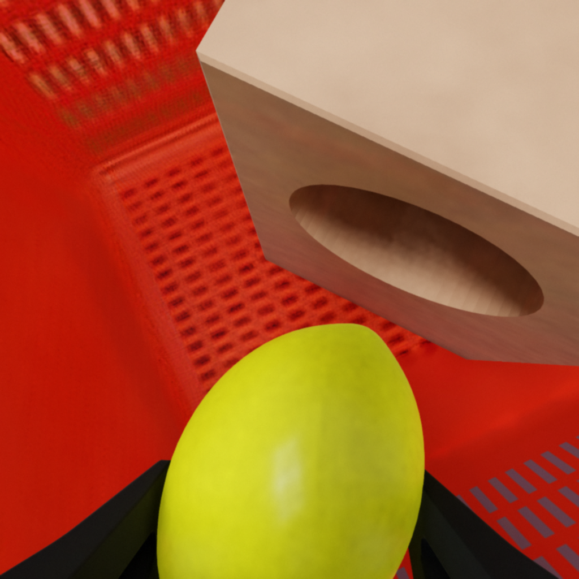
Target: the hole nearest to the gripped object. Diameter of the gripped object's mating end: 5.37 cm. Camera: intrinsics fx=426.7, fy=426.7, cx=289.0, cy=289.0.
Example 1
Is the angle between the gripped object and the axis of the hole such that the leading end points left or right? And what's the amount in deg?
0°
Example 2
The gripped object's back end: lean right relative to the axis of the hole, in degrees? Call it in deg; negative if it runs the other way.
0
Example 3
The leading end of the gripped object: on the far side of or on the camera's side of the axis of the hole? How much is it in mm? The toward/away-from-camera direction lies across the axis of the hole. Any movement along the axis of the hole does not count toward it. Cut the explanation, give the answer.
3.7 mm to the far side
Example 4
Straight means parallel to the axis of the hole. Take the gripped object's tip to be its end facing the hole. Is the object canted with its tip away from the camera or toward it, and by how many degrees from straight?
Tip toward the camera, 6°
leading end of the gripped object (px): (367, 327)
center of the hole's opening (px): (403, 258)
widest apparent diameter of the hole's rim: 275 px
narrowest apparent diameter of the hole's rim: 83 px
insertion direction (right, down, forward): [0.45, -0.88, 0.12]
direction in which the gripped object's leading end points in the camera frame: [0.45, -0.89, 0.02]
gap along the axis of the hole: 17.2 mm
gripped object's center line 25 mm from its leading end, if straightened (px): (319, 427)
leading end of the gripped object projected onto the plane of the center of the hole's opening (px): (399, 261)
